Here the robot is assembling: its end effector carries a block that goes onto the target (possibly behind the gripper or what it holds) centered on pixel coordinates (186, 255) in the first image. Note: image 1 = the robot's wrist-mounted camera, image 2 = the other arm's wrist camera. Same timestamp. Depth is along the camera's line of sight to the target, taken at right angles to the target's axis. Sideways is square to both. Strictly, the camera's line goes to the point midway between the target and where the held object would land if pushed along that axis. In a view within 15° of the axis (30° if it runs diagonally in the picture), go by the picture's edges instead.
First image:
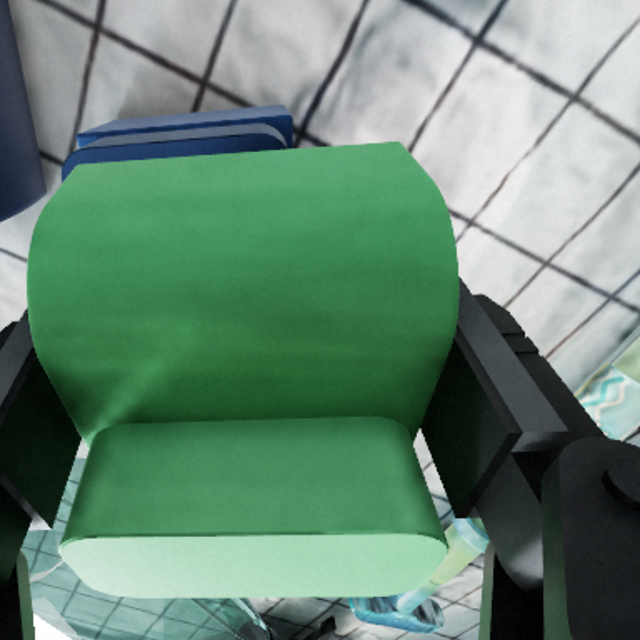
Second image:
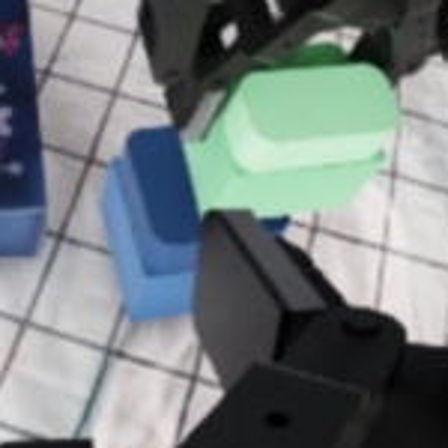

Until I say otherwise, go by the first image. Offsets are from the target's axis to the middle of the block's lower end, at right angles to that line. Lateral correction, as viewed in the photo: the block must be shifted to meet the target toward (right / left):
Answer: Left
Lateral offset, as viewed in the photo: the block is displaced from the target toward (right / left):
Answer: Right
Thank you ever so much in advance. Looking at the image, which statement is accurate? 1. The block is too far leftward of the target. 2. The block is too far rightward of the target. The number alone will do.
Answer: 2
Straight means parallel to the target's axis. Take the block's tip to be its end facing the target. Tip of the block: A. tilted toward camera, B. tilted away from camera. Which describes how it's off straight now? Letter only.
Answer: A
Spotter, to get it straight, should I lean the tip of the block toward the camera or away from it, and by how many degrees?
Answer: Away from the camera, 9°
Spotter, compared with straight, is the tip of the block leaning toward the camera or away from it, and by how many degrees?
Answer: Toward the camera, 9°
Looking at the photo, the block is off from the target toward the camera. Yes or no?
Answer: Yes
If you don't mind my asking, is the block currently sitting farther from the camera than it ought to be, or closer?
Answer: closer
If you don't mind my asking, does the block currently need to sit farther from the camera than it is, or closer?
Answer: farther
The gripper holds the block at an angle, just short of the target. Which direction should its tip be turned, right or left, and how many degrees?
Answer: Right, 4 degrees
